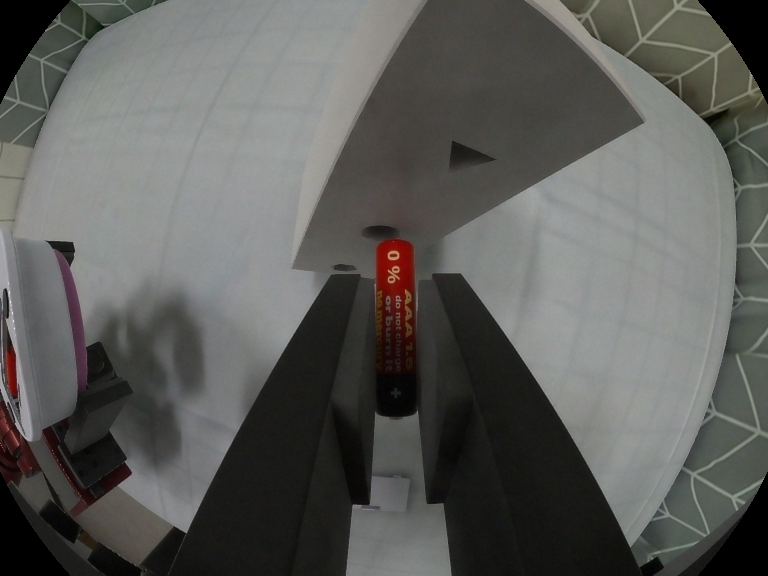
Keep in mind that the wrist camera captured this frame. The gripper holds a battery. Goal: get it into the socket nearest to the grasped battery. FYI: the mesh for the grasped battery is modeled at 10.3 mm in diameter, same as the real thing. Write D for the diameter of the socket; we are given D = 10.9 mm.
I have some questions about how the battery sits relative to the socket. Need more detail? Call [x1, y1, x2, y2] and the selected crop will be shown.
[270, 170, 480, 380]
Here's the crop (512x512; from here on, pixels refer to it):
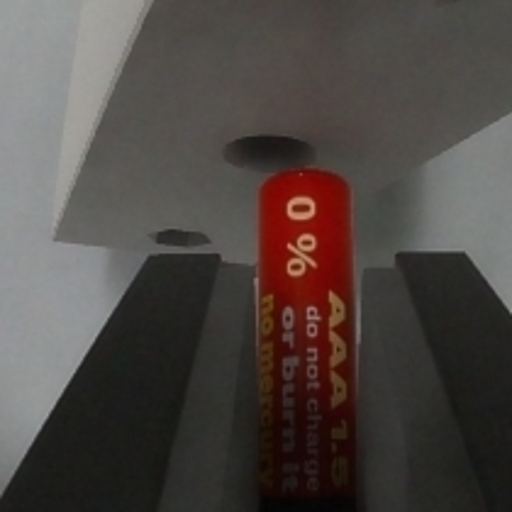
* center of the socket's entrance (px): (269, 155)
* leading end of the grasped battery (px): (305, 183)
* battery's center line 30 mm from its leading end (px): (307, 462)
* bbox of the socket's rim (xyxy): [221, 135, 318, 172]
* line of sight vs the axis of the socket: 67°
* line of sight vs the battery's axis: 65°
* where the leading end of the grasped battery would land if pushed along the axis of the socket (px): (305, 155)
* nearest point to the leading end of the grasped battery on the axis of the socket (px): (269, 183)
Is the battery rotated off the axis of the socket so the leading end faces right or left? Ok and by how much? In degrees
left, 1°
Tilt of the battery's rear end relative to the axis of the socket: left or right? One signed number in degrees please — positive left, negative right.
-1
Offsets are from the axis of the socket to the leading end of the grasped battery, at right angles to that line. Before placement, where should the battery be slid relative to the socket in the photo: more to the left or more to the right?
It should be slid more to the left.
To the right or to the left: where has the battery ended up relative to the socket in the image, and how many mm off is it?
To the right, 4 mm
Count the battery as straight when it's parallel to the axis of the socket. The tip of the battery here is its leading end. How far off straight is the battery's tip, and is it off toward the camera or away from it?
4°, away from the camera
